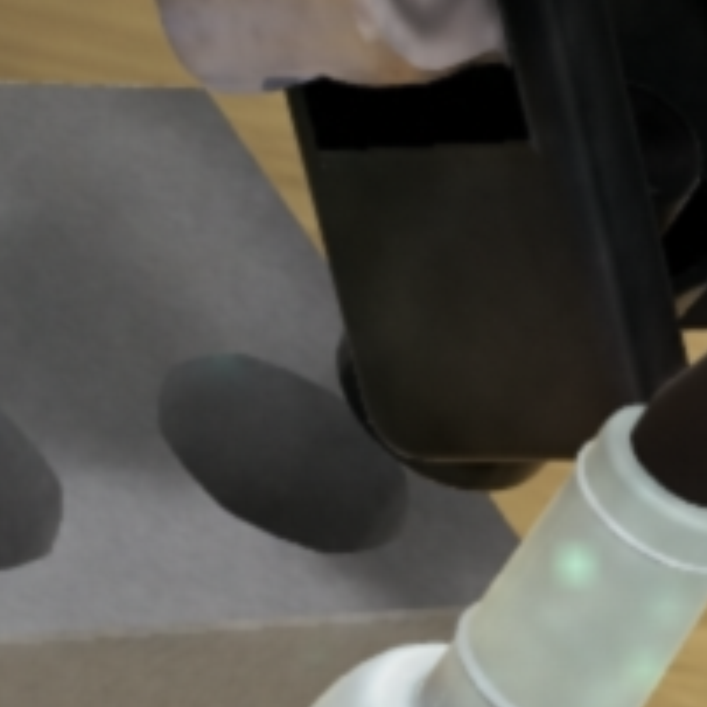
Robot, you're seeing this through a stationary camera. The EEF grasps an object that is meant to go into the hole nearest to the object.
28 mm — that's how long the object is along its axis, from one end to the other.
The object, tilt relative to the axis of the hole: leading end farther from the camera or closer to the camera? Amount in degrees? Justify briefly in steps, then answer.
If it were straight, the object would be seen about 58° from end-on
It's seen about 48° from end-on
Its tail end leans 58 - 48 = 10° closer to the camera, so its leading end points farther from the camera
So: 10 degrees farther
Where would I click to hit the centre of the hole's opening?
[284, 452]
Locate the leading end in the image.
[444, 396]
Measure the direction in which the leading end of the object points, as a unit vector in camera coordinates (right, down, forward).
[-0.42, 0.62, 0.66]
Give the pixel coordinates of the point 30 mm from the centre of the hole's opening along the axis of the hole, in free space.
[491, 121]
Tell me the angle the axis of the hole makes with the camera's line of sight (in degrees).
57
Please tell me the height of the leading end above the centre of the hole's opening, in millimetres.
9.5
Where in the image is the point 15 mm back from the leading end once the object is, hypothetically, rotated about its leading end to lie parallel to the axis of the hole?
[549, 231]
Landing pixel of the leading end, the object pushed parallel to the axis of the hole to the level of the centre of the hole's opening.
[379, 496]
